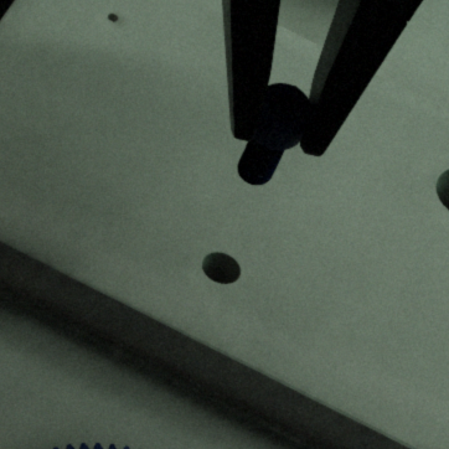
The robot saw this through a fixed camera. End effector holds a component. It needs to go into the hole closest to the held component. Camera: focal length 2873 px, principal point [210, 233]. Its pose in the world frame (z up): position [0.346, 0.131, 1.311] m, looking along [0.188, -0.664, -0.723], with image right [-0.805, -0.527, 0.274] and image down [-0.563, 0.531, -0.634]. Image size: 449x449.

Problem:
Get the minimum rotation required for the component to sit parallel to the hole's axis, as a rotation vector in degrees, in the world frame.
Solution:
[13, 4, 0]
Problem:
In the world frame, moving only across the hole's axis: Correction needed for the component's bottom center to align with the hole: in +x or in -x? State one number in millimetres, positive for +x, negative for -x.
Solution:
-1.3
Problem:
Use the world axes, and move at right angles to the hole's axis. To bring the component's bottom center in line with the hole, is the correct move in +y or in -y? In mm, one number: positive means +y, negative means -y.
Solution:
-2.4
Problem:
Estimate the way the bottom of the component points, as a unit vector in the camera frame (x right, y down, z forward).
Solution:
[-0.21, 0.46, 0.86]
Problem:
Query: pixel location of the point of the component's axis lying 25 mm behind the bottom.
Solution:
[281, 114]
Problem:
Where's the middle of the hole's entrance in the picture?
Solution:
[221, 267]
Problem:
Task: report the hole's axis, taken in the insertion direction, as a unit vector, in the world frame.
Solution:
[0.00, 0.00, -1.00]
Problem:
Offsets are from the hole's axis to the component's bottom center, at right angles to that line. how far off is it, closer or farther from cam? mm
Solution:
closer, 2.0 mm
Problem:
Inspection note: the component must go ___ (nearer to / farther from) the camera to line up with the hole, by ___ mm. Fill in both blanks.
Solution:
Farther from, 2.0 mm
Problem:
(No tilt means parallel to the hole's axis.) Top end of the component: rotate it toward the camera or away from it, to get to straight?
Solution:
Away
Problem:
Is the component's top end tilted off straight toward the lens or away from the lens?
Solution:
Toward the lens, 13.2 degrees.
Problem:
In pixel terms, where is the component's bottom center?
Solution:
[254, 170]
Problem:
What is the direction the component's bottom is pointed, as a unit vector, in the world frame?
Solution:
[0.07, -0.22, -0.97]
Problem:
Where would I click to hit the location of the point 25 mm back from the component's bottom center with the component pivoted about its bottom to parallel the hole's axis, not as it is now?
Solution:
[288, 94]
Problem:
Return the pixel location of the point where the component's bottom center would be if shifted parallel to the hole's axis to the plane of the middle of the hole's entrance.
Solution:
[211, 270]
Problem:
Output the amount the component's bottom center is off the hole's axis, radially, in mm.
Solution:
2.7 mm
